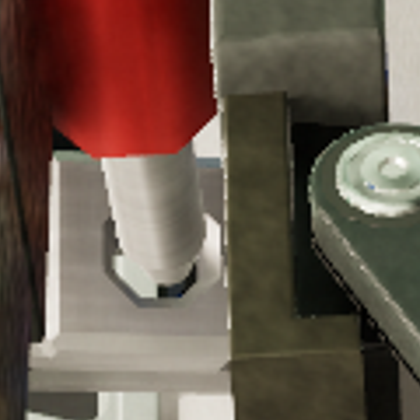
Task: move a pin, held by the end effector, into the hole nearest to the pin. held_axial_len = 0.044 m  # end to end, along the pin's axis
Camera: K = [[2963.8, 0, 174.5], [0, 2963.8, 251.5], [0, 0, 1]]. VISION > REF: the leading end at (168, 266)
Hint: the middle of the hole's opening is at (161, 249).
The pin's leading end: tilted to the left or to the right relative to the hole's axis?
Right

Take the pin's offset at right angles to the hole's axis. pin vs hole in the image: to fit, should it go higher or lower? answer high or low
high

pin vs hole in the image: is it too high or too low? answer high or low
low

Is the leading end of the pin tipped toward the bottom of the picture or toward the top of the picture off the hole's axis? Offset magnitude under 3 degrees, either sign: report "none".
Down

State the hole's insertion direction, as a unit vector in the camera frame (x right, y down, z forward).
[-0.20, 0.24, 0.95]

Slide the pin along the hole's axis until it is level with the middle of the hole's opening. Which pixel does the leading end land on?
(160, 275)

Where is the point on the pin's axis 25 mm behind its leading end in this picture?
(127, 40)

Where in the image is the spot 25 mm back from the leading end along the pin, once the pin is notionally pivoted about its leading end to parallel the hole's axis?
(267, 148)

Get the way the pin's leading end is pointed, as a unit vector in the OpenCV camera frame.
[0.08, 0.46, 0.89]

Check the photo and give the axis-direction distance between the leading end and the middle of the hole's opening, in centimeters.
0.24 cm

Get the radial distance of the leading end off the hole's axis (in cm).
0.15 cm
